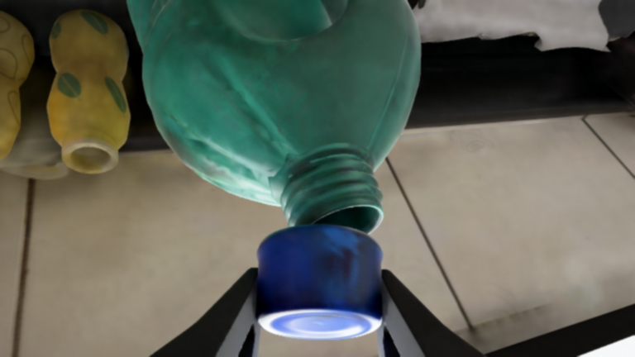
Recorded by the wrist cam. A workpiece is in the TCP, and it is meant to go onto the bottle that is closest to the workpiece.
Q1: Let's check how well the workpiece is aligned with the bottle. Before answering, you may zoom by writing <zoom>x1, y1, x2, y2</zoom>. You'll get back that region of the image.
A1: <zoom>140, 77, 420, 357</zoom>
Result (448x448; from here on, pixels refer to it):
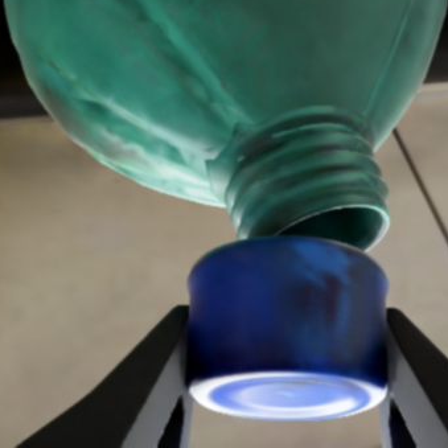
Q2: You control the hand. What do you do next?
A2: Swing the workpiece's tail end 17° to the right and 3° further from the camera, pivoting on its leading end. Move the workpiece 8.3 mm to the right and 5.5 mm further from the camera. Then push it straight on.
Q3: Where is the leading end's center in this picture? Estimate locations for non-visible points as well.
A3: (287, 279)
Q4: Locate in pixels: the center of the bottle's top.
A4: (323, 243)
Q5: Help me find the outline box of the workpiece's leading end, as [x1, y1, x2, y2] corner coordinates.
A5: [188, 234, 387, 315]
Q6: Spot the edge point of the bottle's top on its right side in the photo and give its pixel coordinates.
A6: (391, 219)
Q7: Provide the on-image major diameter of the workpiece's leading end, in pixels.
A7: 200
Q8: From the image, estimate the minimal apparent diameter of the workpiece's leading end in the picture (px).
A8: 81
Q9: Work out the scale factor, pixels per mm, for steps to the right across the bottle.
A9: 5.3
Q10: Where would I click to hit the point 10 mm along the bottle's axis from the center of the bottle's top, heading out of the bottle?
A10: (341, 291)
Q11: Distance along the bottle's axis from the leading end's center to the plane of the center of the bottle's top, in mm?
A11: 6.8 mm
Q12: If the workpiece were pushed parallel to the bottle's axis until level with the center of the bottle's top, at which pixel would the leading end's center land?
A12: (277, 246)
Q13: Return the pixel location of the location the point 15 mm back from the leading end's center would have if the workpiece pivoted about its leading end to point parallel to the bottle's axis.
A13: (314, 362)
